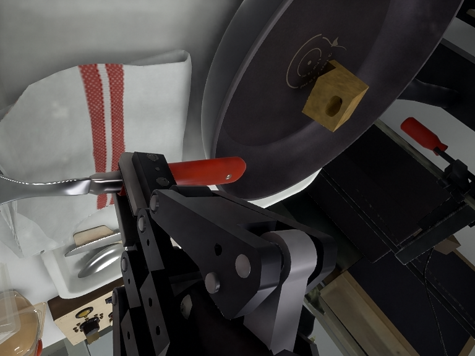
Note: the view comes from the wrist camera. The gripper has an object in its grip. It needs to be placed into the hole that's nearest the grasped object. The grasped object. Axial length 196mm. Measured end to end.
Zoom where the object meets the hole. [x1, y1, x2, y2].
[120, 30, 390, 300]
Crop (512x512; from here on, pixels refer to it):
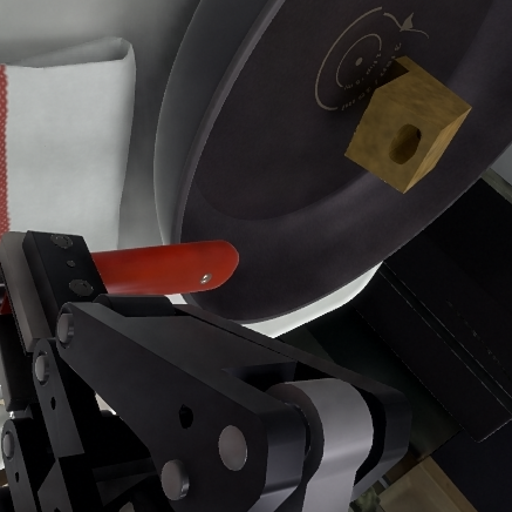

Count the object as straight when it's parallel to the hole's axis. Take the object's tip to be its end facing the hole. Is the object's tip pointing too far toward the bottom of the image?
Yes

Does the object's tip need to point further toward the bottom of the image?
No

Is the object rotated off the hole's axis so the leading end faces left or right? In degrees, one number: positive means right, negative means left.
+8.2

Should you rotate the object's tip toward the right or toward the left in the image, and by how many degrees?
Toward the left, 8.2°

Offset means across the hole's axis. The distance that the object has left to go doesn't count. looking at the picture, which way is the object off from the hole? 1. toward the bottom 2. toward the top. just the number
2

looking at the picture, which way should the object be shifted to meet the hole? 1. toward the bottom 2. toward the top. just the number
1

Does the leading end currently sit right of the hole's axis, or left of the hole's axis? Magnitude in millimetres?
left, 1.3 mm

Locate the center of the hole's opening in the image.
(404, 144)

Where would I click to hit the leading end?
(232, 263)

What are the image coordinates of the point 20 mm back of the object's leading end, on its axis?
(192, 267)

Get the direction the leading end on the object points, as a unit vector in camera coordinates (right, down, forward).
[0.69, -0.10, 0.72]

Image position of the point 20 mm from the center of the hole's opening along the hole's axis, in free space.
(389, 156)

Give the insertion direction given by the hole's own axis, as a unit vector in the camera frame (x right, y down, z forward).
[0.62, -0.45, 0.64]

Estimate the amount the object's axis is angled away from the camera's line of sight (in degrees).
42.8 deg

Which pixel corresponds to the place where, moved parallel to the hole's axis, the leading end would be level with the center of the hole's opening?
(403, 141)

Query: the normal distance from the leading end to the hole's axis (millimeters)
2.2 mm
